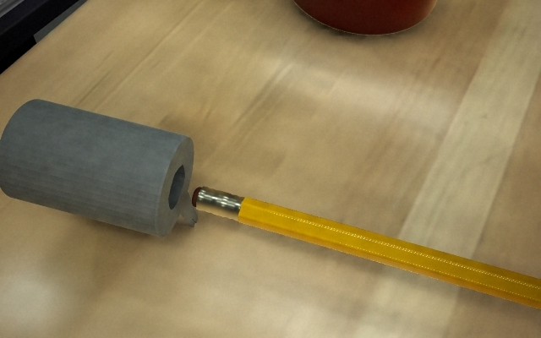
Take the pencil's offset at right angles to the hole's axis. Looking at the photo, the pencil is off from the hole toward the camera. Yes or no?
No
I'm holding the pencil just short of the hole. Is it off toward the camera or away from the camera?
It's off away from the camera.
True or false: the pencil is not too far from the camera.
False
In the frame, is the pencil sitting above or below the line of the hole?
Below
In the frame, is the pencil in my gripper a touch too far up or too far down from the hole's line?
down
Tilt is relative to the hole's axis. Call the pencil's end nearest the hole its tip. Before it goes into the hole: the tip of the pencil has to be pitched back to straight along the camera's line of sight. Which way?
Toward the lens
